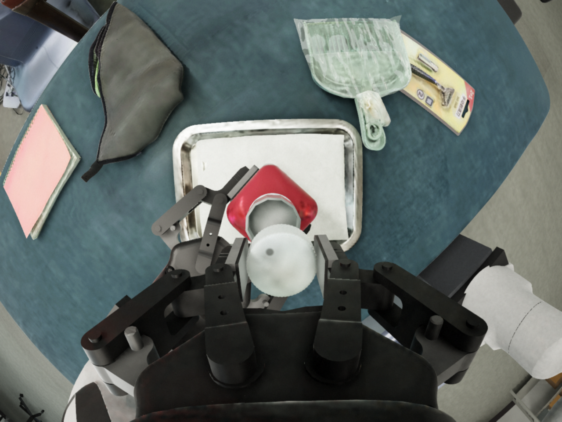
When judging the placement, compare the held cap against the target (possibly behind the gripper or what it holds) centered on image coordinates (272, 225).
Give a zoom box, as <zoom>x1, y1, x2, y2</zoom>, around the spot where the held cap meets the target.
<zoom>200, 170, 350, 320</zoom>
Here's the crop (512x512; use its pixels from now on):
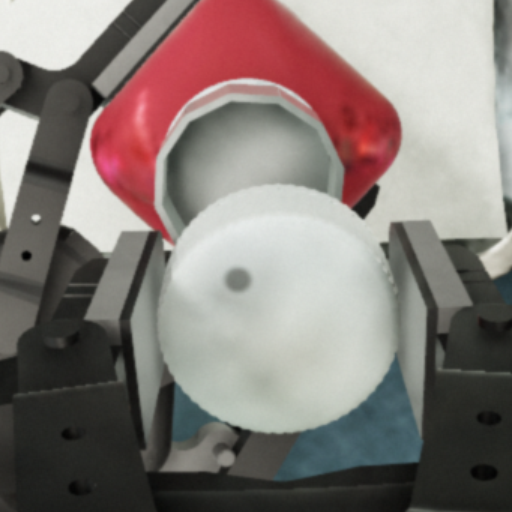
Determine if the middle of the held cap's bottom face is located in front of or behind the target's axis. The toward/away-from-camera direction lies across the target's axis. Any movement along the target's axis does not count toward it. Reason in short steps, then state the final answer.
Leading end at x=277, y=291, target at x=248, y=187
Gap along the axis ≈ 5.5 mm
Pushed straight on, it lands at x=276, y=280
Its miss has a component of 94.9 px away from the viewer
Scale that way ≈ 5.16 px/mm
Offset = 94.9 / 5.16 = 18.4 mm
So: behind
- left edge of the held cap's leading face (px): x=164, y=298
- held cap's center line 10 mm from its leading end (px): x=278, y=313
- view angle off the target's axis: 14 deg
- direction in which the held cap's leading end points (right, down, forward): [-0.03, -0.21, 0.98]
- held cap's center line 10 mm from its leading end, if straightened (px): x=279, y=312
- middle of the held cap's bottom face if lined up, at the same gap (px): x=248, y=195
